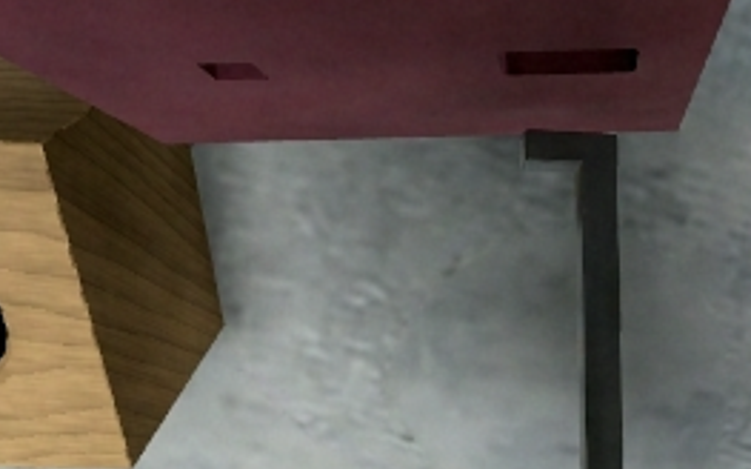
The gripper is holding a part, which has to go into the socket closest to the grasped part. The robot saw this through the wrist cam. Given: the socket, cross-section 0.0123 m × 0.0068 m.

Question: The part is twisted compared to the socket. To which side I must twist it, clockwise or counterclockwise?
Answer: Counterclockwise
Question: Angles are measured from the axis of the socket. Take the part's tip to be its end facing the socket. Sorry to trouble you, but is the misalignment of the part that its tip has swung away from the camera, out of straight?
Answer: Yes
